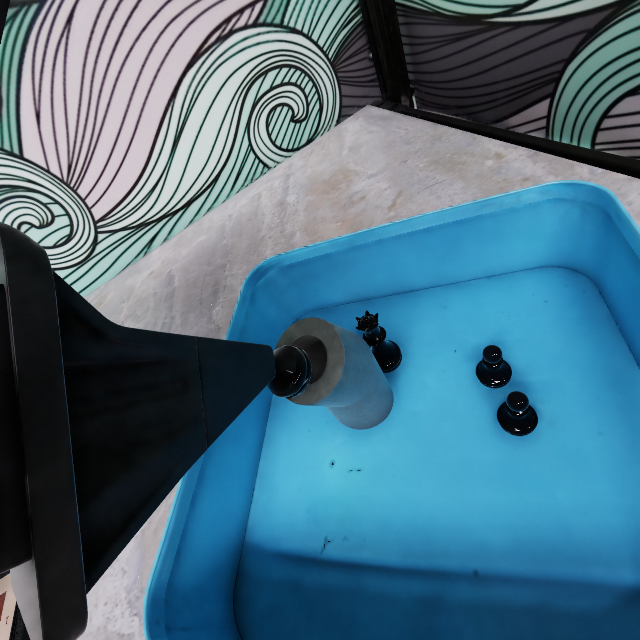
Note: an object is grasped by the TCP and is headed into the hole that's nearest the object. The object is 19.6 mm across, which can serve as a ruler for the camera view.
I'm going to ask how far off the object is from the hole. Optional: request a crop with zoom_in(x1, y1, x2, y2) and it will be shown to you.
zoom_in(210, 310, 350, 450)
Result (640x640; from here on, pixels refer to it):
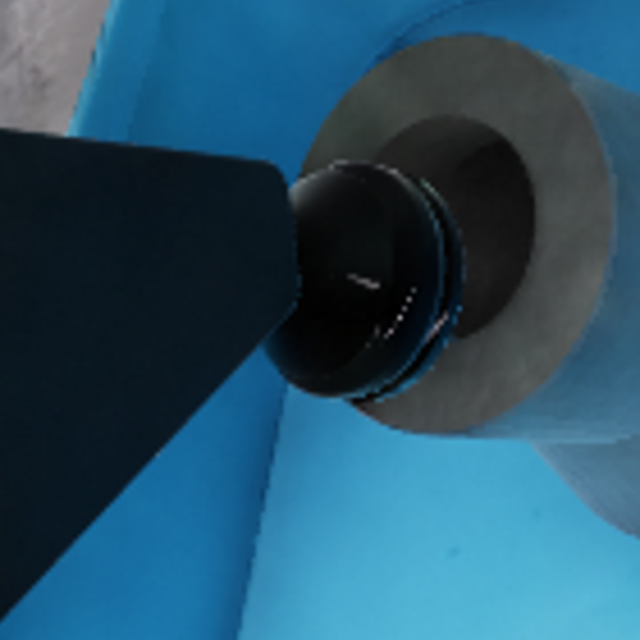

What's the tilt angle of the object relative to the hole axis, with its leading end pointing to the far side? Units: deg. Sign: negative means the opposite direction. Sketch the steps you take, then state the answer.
If it were straight, the object would be seen about 38° from end-on
It's seen about 46° from end-on
Its back end leans 46 - 38 = 8° to the far side, so its leading end points to the near side
Answer: -8

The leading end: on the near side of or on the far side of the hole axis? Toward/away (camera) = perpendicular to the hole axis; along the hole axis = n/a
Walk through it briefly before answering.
Leading end at (382, 286), hole at (437, 228)
Gap along the axis ≈ 10.6 mm
Pushed straight in, it lands at (453, 298)
Its miss has a component of 29.9 px to the near side
Scale that way ≈ 8.89 px/mm
Offset = 29.9 / 8.89 = 3.4 mm
Answer: Near side

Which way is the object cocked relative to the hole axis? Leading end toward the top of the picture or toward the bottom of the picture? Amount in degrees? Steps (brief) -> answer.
Leading end at (382, 286)
10 mm back along its center line: (295, 268)
If it were straight, that would be at (306, 272)
The difference has a component of 2.2 px toward the top of the picture
At about 12.65 px/mm, that's 2.2 / 12.65 = 0.2 mm
Its back end leans asin(0.2 / 10) = 1° that way, so its leading end points toward the bottom of the picture
Answer: Down, 1°

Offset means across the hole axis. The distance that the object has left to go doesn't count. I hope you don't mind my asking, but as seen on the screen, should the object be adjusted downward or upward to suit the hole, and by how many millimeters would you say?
Upward, 5.9 mm

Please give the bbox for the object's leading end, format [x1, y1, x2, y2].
[304, 173, 468, 403]

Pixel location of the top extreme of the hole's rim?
(461, 115)

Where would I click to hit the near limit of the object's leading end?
(464, 304)

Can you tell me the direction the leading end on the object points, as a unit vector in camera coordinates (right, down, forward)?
[0.65, 0.25, 0.72]

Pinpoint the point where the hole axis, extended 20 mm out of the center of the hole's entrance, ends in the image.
(296, 195)

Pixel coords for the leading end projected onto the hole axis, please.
(367, 211)
